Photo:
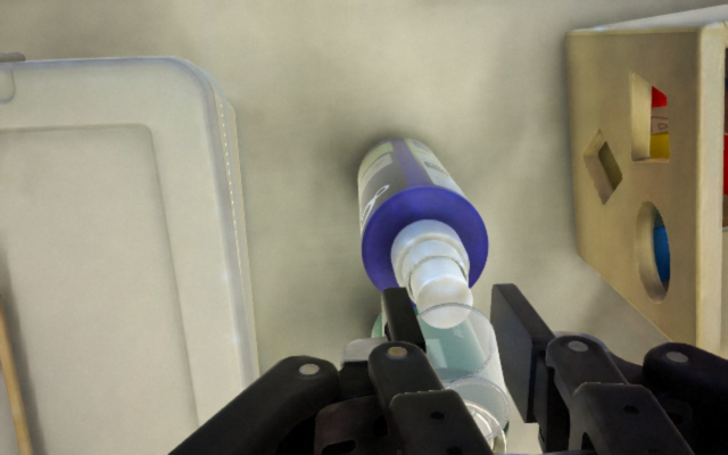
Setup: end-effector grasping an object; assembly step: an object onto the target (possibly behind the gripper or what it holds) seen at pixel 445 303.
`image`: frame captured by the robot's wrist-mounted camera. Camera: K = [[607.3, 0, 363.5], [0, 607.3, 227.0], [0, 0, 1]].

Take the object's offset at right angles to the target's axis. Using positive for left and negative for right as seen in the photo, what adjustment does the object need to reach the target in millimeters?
-2.7 mm
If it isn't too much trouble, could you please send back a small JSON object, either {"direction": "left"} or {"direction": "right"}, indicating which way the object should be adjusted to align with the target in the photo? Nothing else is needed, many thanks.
{"direction": "right"}
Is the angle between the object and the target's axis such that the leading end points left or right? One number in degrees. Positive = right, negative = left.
+1
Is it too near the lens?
No
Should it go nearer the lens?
Yes
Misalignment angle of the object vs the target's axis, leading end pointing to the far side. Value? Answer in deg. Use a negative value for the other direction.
-3
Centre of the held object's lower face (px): (449, 343)
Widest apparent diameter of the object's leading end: 93 px
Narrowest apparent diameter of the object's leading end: 80 px
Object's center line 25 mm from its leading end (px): (465, 396)
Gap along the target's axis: 20.1 mm
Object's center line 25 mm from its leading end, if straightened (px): (465, 392)
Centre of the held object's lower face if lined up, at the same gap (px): (455, 333)
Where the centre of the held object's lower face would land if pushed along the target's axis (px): (439, 312)
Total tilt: 3°
